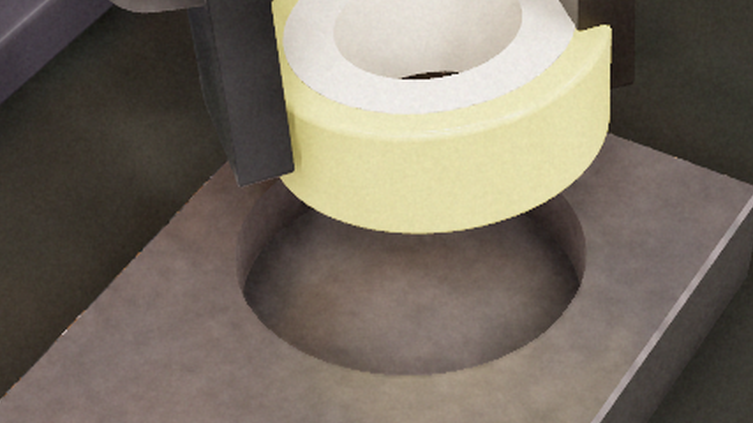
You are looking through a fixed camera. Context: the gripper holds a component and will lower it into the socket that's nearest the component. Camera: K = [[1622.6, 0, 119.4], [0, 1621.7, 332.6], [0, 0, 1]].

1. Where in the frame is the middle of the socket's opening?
(406, 249)
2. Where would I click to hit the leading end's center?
(434, 125)
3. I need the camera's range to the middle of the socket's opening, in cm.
21.6 cm
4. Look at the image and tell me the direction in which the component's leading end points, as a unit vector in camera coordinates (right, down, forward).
[0.23, 0.65, 0.73]
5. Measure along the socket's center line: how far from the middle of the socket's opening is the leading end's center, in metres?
0.0128 m
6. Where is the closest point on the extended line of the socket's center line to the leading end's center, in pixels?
(404, 180)
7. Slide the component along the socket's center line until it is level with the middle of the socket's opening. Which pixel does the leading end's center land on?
(435, 194)
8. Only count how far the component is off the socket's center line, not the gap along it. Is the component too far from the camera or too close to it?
Too far from the camera, by 9.7 mm.
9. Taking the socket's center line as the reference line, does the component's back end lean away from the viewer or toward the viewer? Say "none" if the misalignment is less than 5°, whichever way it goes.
none
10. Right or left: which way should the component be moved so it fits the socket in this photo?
left
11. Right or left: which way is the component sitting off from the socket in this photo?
right
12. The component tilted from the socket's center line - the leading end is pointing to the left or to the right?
Right
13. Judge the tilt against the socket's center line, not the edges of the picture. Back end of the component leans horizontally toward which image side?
Left
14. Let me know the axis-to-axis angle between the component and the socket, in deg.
5
